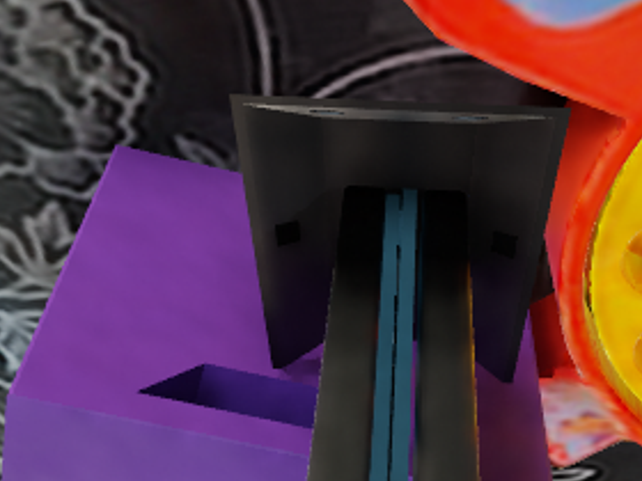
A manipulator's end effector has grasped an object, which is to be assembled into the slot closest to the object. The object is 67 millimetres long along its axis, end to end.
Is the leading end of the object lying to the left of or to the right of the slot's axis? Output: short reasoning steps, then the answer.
Leading end at [392, 355], slot at [263, 396]
Gap along the axis ≈ 6.8 mm
Pushed straight in, it lands at [381, 380]
Its miss has a component of 105.6 px to the right
Scale that way ≈ 5.79 px/mm
Offset = 105.6 / 5.79 = 18.2 mm
Answer: Right
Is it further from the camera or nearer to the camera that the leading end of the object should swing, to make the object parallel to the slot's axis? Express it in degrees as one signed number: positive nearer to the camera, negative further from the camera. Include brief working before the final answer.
If it were straight, the object would be seen about 44° from end-on
It's seen about 30° from end-on
Its tail end leans 44 - 30 = 14° nearer to the camera, so its leading end points further from the camera
Answer: 14
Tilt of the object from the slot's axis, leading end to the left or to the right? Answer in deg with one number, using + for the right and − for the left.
12
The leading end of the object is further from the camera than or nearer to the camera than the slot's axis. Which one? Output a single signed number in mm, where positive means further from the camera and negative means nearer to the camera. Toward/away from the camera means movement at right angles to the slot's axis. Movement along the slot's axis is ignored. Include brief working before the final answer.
Leading end at [392, 355], slot at [263, 396]
Gap along the axis ≈ 6.8 mm
Pushed straight in, it lands at [381, 380]
Its miss has a component of 57.7 px further from the camera
Scale that way ≈ 4.49 px/mm
Offset = 57.7 / 4.49 = 12.9 mm
Answer: 12.9
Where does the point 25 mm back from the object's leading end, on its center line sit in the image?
[394, 272]
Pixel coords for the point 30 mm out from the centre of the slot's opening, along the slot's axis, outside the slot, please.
[302, 271]
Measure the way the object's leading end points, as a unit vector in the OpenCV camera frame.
[0.03, 0.68, 0.73]
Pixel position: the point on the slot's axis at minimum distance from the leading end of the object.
[271, 370]
